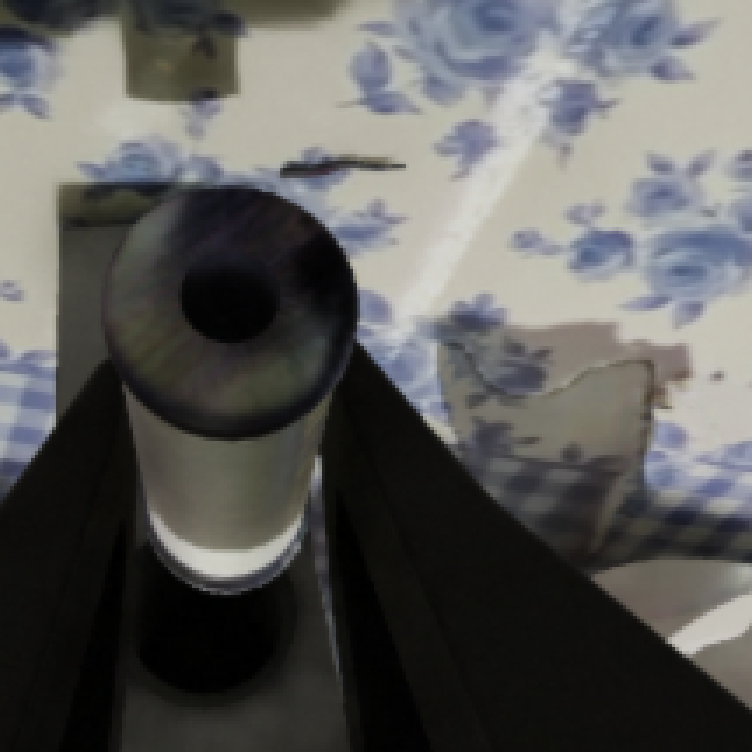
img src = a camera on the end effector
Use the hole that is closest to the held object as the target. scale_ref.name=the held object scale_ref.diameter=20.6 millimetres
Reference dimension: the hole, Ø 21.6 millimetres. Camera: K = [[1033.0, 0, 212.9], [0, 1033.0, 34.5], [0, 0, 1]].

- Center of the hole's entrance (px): (204, 607)
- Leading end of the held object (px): (226, 501)
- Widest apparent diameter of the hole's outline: 162 px
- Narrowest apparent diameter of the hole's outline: 157 px
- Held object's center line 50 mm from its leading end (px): (228, 340)
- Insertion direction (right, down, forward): [0.01, 0.83, 0.56]
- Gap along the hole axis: 24.0 mm
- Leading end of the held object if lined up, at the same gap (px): (201, 506)
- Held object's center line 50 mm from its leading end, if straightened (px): (223, 203)
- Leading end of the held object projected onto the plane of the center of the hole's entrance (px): (226, 602)
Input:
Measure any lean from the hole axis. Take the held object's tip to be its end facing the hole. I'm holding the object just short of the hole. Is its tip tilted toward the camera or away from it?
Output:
Away from the camera.
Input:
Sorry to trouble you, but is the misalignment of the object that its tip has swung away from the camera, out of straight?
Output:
Yes
